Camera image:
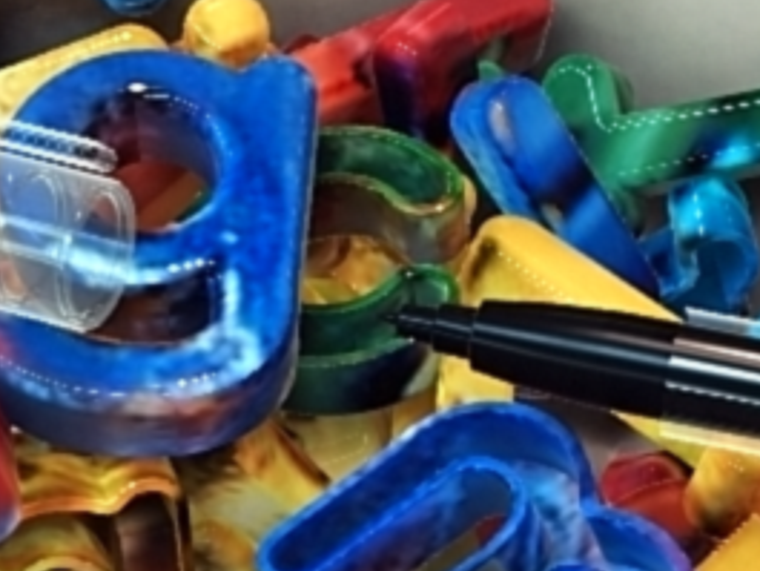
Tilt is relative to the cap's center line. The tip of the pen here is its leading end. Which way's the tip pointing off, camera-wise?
Toward the camera.
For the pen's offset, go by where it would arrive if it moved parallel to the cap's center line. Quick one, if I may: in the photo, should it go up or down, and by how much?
Down, 0.8 mm
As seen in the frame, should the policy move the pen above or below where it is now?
Below
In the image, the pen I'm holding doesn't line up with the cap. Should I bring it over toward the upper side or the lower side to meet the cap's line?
lower
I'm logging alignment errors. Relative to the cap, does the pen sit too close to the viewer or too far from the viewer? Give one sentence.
It sits too close to the viewer.
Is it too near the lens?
Yes
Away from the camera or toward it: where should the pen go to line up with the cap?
Away from it
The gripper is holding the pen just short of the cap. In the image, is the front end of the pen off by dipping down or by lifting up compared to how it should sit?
down
